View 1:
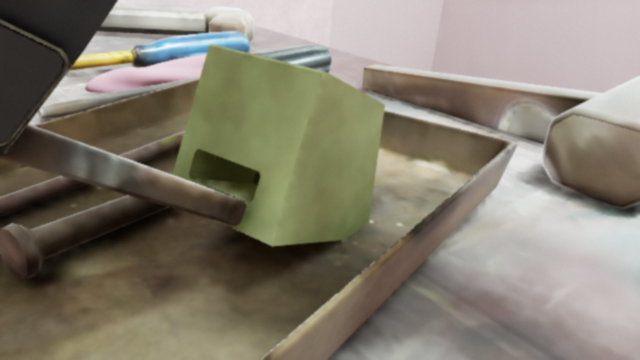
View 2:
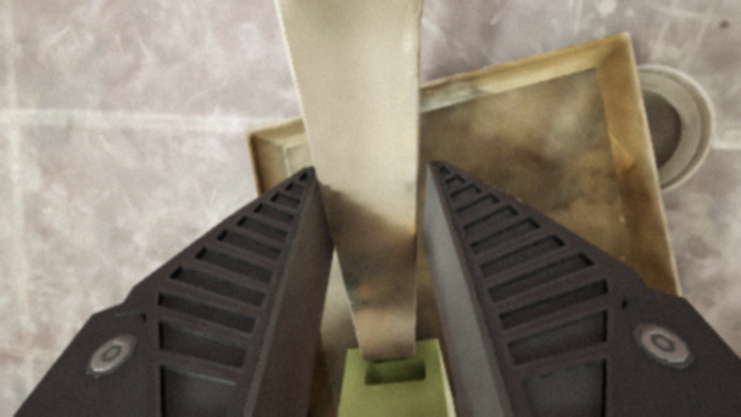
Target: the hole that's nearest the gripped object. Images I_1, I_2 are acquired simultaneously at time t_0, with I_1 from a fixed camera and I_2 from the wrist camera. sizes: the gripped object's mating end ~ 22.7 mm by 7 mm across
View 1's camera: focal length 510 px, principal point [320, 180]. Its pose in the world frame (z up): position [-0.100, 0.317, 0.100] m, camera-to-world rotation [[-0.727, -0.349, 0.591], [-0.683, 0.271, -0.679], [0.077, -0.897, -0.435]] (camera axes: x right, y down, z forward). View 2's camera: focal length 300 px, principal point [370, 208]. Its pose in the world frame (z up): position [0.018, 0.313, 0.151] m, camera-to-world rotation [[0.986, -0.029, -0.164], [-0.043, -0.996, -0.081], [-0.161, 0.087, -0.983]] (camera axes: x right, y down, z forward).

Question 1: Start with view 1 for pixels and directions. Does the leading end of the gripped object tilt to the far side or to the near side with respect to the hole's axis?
Near side

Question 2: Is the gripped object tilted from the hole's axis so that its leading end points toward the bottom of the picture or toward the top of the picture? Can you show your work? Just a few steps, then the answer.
Leading end at [217, 204]
50 mm back along its center line: [41, 147]
If it were straight, that would be at [51, 198]
The difference has a component of 50.5 px toward the top of the picture
At about 5.04 px/mm, that's 50.5 / 5.04 = 10.0 mm
Its rear end leans asin(10.0 / 50) = 12° that way, so its leading end points toward the bottom of the picture
So: Down

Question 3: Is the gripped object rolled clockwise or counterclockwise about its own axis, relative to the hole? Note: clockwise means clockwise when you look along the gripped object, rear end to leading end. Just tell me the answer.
Counterclockwise

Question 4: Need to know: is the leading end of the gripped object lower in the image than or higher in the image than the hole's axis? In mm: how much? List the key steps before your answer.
Leading end at [217, 204], hole at [223, 174]
Gap along the axis ≈ 1.6 mm
Pushed straight in, it lands at [221, 204]
Its miss has a component of 30.1 px toward the bottom of the picture
Scale that way ≈ 3.53 px/mm
Offset = 30.1 / 3.53 = 8.5 mm
So: 8.5 mm lower

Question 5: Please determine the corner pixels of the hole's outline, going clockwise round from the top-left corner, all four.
[196, 147], [261, 172], [252, 203], [187, 176]

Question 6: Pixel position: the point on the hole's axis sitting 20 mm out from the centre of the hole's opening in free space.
[172, 168]

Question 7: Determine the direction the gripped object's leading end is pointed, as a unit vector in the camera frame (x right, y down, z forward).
[0.56, 0.27, 0.78]

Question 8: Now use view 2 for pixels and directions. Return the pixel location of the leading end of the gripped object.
[388, 351]

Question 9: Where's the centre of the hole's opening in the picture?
[394, 371]

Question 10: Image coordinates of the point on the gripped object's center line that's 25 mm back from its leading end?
[384, 318]

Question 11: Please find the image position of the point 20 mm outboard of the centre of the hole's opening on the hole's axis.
[382, 339]

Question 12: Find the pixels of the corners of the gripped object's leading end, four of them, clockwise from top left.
[362, 345], [413, 342], [415, 358], [362, 361]

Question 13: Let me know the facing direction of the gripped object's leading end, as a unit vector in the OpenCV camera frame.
[0.09, 0.79, 0.61]

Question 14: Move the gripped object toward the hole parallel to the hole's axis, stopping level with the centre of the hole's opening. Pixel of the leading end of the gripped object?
[389, 354]

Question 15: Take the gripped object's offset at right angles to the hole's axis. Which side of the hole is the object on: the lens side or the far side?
the far side

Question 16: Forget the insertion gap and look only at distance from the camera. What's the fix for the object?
Move it toward the camera.
